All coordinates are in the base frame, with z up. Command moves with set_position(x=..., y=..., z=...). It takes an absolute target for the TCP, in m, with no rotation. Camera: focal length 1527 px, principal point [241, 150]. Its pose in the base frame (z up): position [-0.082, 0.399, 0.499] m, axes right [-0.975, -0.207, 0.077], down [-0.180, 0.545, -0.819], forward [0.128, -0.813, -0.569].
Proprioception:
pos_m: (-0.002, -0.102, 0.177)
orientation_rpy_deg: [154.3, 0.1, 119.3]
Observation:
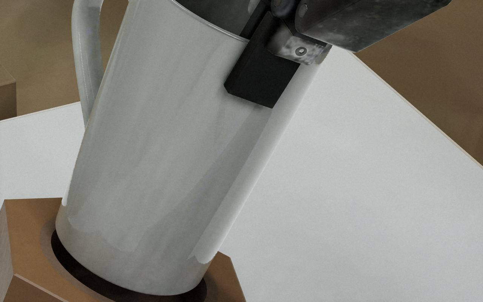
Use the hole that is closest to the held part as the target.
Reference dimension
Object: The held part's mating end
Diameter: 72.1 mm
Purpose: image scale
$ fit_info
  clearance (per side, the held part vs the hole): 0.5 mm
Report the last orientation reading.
[154.3, 0.1, 119.3]

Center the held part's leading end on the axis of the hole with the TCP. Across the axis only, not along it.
set_position(x=-0.005, y=-0.096, z=0.178)
